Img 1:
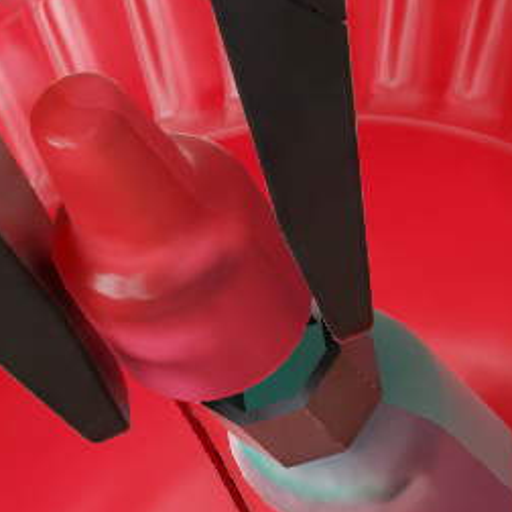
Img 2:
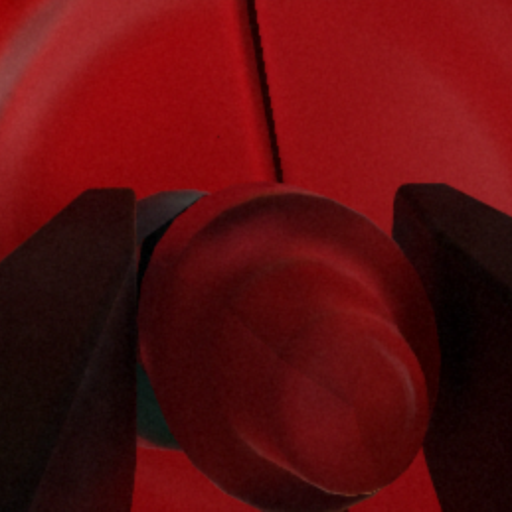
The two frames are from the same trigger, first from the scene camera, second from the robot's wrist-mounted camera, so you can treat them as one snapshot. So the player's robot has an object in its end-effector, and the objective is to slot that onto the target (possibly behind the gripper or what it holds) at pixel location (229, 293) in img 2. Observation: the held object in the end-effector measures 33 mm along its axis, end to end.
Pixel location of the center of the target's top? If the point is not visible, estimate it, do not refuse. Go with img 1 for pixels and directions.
(258, 344)

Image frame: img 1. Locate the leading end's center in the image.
(214, 312)

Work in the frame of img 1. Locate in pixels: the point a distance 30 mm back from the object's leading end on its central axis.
(99, 125)

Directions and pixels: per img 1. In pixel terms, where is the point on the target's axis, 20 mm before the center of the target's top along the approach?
(182, 270)

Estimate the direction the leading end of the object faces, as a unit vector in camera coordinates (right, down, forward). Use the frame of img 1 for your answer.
[0.31, 0.57, 0.76]

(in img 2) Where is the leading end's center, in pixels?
(265, 319)

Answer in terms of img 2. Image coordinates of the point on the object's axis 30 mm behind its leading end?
(321, 393)

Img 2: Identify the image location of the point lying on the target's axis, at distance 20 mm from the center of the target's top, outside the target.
(276, 265)

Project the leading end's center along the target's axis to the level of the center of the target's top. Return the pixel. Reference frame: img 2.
(253, 324)

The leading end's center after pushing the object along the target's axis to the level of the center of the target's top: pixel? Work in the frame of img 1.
(233, 331)

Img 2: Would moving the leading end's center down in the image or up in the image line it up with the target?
Up

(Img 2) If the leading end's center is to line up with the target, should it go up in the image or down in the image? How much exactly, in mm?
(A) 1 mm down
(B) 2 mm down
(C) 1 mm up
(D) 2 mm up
D

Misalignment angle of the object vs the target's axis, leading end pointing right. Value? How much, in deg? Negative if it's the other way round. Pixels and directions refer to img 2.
5

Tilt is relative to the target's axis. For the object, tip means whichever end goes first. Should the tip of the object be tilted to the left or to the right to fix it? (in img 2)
The tip should be tilted to the left.

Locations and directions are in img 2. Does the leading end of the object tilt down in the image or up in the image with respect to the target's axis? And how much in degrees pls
Up, 12 deg

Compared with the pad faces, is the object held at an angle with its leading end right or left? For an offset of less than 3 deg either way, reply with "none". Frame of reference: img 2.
none
